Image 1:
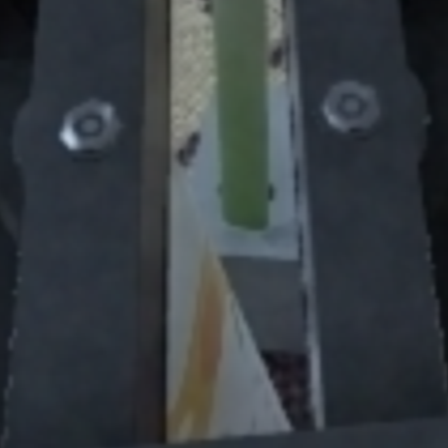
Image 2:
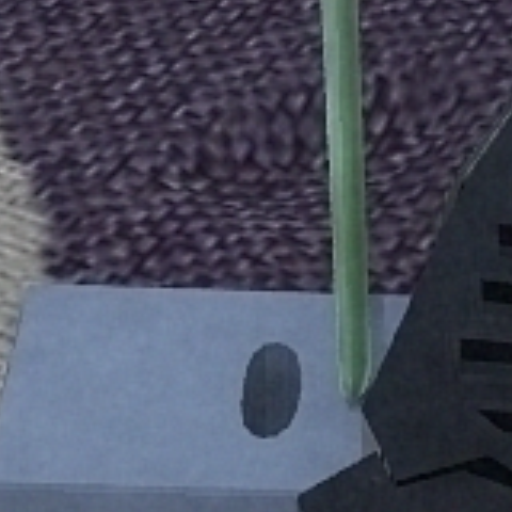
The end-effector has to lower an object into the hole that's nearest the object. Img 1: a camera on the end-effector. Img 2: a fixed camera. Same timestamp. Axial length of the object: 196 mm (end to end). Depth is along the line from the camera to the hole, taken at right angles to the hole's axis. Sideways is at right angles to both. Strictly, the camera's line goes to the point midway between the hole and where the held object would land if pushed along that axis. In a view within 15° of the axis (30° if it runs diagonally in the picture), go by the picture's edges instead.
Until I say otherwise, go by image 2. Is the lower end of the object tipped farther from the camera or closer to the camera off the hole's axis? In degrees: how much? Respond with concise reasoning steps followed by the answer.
Lower end at (355,370)
20 mm back along its center line: (346,140)
If it were straight, that would be at (359,167)
The difference has a component of 31.3 px farther from the camera
At about 8.23 px/mm, that's 31.3 / 8.23 = 3.8 mm
Its top leans asin(3.8 / 20) = 11° that way, so its lower end points closer to the camera
Answer: Closer, 11 degrees
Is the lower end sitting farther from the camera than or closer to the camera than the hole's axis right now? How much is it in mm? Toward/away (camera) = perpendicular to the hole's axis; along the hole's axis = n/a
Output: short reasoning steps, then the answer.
Image 2: lower end at (355,370), hole at (272,389)
Image 1: lower end at (245,225), hole at (245,192)
Let g be the gap along the axis, d the offset away from image 2's camera, and s the offset to the right in image 2
s ≈ 6.6 mm
In image 2 it looks 1.3 mm out along the axis: 0.72 g + 0.69 d - 0.02 s = 1.3
In image 1 it looks -4.9 mm out along the axis: 0.51 g - 0.45 d - 0.73 s = -4.9
Solving: g = 0.9 mm, d = 1.2 mm
Answer: Farther, 1.2 mm
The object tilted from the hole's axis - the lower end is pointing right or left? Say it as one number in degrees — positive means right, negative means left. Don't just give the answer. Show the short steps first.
Lower end at (355,370)
20 mm back along its center line: (346,140)
If it were straight, that would be at (359,167)
The difference has a component of 12.1 px left
At about 13.79 px/mm, that's 12.1 / 13.79 = 0.9 mm
Its top leans asin(0.9 / 20) = 3° that way, so its lower end points right
Answer: 3
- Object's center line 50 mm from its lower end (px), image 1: (237,62)
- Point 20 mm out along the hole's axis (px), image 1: (220,134)
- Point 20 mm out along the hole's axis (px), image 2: (267,186)
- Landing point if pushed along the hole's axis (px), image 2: (355,378)
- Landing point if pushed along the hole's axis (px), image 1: (246,228)
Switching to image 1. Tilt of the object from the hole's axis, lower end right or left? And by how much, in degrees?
Left, 11 degrees
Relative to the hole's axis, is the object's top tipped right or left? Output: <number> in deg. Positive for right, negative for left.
11
